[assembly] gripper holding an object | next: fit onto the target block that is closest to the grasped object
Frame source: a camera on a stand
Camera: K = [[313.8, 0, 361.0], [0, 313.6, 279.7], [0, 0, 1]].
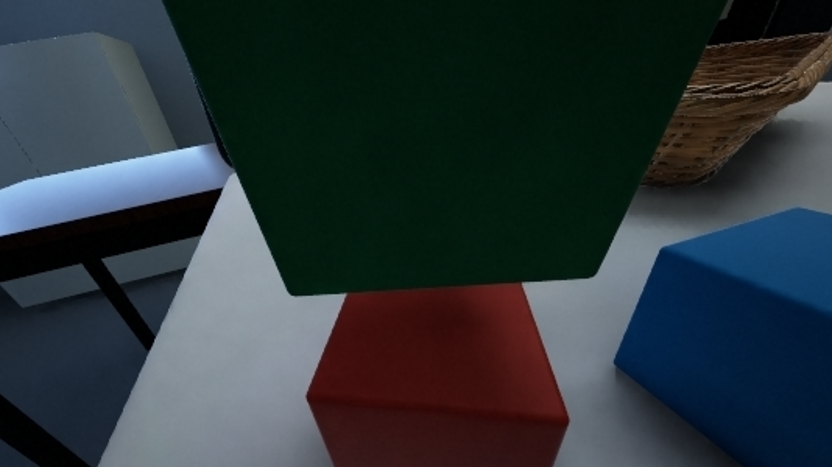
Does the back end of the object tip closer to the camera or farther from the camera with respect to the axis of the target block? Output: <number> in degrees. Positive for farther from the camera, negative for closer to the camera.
-8.9
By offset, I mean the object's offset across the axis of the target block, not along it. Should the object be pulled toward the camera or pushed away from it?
pulled
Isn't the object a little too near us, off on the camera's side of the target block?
No
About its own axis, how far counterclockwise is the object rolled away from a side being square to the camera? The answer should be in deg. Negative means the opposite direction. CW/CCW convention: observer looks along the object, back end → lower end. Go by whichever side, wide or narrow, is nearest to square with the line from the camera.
3.7
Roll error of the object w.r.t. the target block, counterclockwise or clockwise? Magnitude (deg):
counterclockwise, 7.1°
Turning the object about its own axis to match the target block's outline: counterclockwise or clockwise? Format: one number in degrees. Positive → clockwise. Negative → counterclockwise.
7.1
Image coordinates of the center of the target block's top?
x=428, y=320
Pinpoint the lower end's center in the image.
x=420, y=214
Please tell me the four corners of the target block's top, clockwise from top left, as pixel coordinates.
x=354, y=268, x=517, y=265, x=575, y=423, x=301, y=397
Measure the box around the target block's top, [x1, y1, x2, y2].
[301, 265, 575, 423]
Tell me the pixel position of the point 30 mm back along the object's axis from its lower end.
x=417, y=49
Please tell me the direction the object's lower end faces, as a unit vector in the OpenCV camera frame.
[0.15, 0.73, 0.67]
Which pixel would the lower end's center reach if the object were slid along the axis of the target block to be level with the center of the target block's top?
x=425, y=304
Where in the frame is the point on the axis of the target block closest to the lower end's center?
x=424, y=225
